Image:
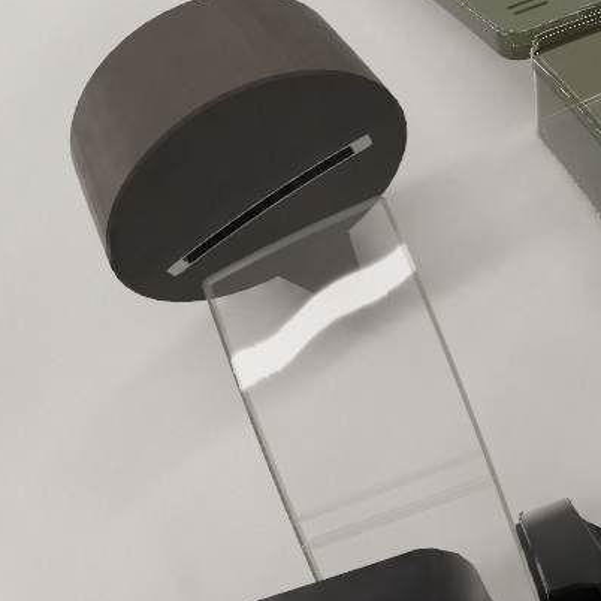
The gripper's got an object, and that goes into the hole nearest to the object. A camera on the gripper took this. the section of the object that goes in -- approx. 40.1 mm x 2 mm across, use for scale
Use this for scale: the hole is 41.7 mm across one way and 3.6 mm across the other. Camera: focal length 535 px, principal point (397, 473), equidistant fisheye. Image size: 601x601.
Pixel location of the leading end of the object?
(289, 237)

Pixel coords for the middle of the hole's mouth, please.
(266, 203)

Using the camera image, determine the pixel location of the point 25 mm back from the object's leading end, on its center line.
(333, 352)

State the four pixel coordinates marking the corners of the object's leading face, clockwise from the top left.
(202, 279), (381, 193), (383, 197), (206, 281)

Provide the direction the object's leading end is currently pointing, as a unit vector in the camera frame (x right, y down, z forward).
[-0.36, -0.93, -0.08]

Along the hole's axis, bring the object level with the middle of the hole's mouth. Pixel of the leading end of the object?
(265, 198)

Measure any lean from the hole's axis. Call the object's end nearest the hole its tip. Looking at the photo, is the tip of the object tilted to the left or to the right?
To the right.

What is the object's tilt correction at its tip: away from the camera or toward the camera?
The tip needs 7° away from the camera.

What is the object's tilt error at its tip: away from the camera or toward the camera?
The tip is off by 7° toward the camera.

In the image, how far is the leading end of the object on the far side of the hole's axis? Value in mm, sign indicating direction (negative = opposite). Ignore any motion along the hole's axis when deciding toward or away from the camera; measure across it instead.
-1.7

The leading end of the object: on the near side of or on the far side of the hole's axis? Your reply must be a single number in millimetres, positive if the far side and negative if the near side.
-1.7

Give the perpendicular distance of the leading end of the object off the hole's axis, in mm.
1.8

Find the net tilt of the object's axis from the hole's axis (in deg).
11
